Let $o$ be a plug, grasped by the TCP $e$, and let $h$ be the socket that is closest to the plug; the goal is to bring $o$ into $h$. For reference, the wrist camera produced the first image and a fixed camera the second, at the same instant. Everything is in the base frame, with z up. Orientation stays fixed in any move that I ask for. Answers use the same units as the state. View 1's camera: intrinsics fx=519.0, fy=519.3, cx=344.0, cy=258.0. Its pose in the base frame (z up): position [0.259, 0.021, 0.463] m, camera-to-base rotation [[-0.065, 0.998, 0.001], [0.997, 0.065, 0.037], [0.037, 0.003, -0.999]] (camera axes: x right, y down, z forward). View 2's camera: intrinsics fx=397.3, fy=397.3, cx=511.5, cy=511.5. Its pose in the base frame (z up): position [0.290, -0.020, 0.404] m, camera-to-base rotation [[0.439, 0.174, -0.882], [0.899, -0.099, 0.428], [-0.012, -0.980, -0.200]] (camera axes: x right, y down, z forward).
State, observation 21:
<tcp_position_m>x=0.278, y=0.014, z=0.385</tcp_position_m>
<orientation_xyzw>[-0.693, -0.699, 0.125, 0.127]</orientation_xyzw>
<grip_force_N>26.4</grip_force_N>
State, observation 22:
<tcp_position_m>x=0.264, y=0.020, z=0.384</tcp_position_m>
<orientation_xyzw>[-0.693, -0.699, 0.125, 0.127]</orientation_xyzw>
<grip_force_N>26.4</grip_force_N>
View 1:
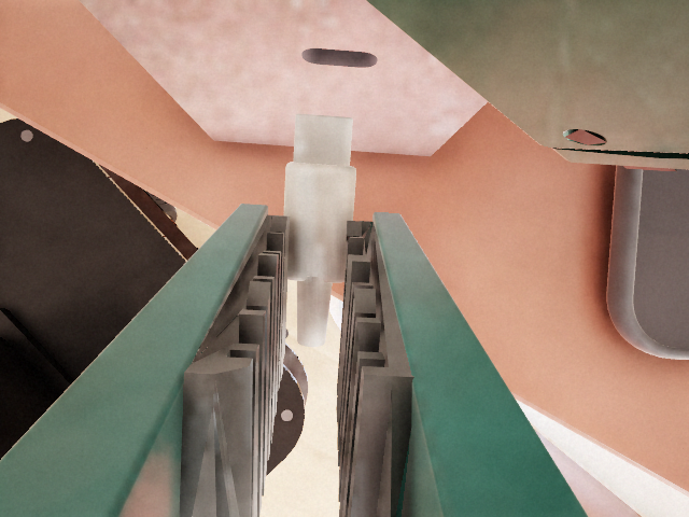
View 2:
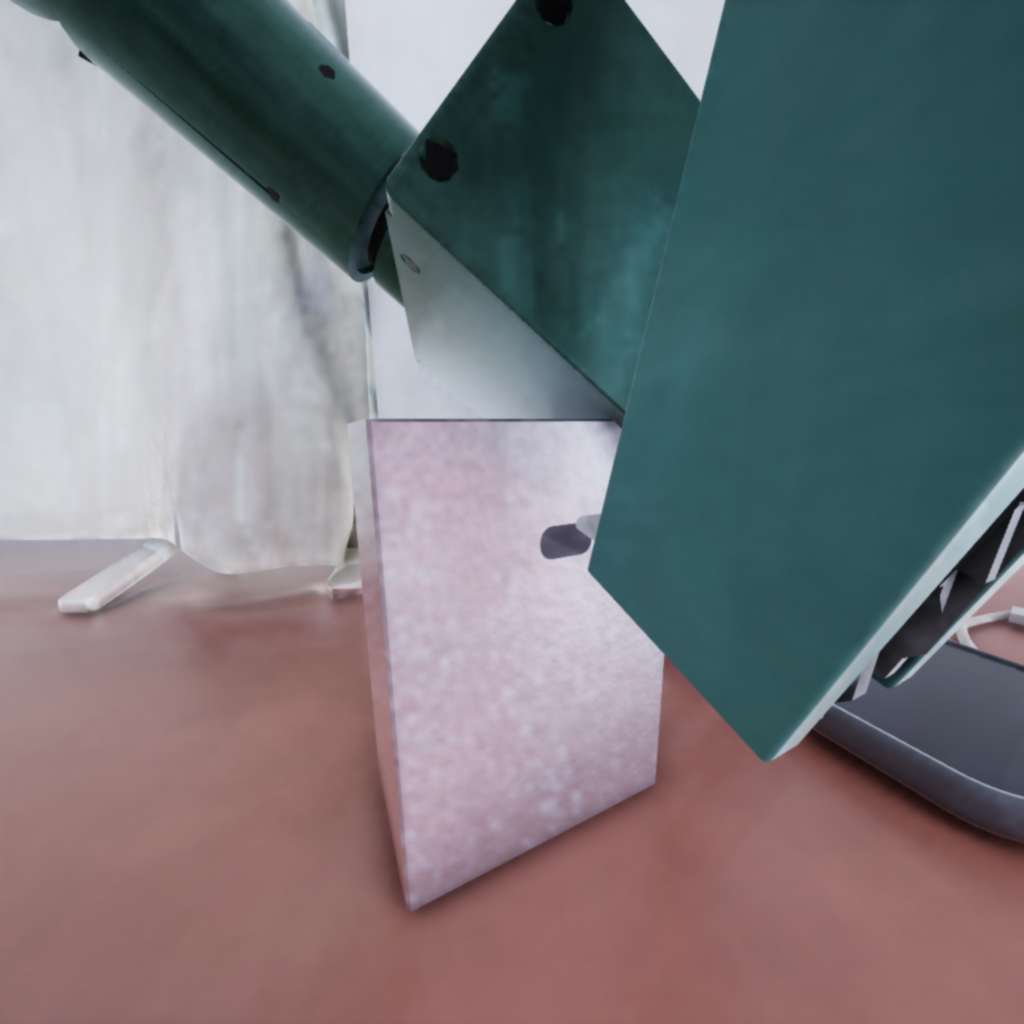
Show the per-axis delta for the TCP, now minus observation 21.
x=-0.014, y=0.006, z=-0.001
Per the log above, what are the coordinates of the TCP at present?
x=0.264, y=0.020, z=0.384
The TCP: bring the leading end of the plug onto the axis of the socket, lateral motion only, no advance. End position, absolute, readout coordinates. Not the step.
x=0.264, y=0.022, z=0.378
